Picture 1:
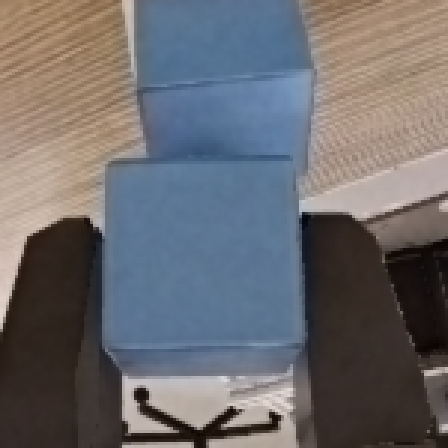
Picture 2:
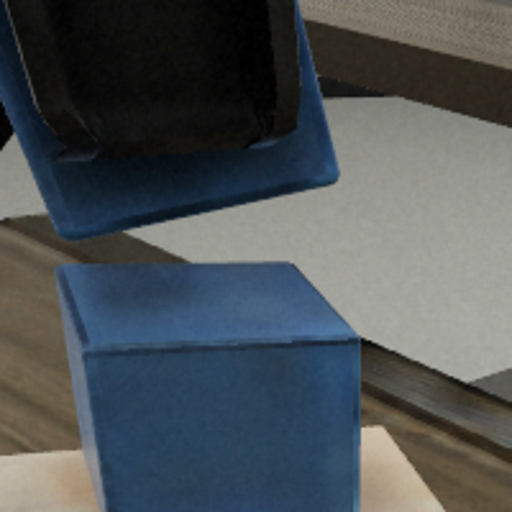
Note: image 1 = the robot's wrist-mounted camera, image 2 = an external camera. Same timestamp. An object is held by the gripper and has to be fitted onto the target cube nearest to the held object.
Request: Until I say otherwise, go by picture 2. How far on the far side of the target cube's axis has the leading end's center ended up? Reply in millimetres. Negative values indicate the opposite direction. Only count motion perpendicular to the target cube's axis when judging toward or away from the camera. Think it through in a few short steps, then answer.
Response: Picture 2: leading end at x=189, y=189, target cube at x=203, y=297
Picture 1: leading end at x=200, y=191, target cube at x=228, y=136
Let g be the gap along the axis, d the offset away from picture 2's camera, and s the offset to the right in picture 2
s ≈ -0.6 mm
In picture 2 it looks 12.4 mm out along the axis: 0.95 g + 0.32 d = 12.4
In picture 1 it looks -5.7 mm across the axis (right is positive): -0.98 d + 0.21 s = -5.7
Solving: g = 11.1 mm, d = 5.7 mm
=> 5.7

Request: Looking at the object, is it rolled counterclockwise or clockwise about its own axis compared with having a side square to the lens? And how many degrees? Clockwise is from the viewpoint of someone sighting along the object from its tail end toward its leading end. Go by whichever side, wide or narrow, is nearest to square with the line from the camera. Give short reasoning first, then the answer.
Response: Across its leading end, its midline runs from x=52, y=218 to x=315, y=163
Square to the camera, that would run from x=52, y=216 to x=317, y=164
So it's rolled about 4° counterclockwise
=> counterclockwise, 4°

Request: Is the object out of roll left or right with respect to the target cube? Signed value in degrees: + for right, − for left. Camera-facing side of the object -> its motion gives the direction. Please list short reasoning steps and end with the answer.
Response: Across its leading end, its midline runs from x=52, y=218 to x=315, y=163
Matched to the target cube, that would run from x=52, y=219 to x=314, y=162
So it's rolled about 2° left
=> -2

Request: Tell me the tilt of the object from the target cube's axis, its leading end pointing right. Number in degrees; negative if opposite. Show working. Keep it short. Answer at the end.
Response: Leading end at x=189, y=189
10 mm back along its center line: x=159, y=98
If it were straight, that would be at x=181, y=98
The difference has a component of 22.8 px left
At about 9.59 px/mm, that's 22.8 / 9.59 = 2.4 mm
Its tail end leans asin(2.4 / 10) = 14° that way, so its leading end points right
=> 14

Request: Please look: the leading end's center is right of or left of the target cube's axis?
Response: left

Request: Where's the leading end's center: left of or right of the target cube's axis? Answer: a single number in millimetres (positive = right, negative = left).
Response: -0.6
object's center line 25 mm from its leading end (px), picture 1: x=203, y=339
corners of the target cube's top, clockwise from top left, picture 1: x=132, y=87, x=318, y=70, x=308, y=178, x=153, y=193
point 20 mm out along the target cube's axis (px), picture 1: x=240, y=233
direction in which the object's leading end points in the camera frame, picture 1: [-0.02, -0.95, 0.30]
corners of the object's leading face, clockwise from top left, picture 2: x=46, y=194, x=289, y=144, x=346, y=184, x=58, y=248
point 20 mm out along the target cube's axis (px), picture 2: x=189, y=119
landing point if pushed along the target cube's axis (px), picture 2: x=197, y=282
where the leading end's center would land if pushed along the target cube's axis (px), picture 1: x=196, y=138

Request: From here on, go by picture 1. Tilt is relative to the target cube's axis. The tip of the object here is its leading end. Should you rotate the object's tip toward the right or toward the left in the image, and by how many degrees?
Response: Toward the left, 4°
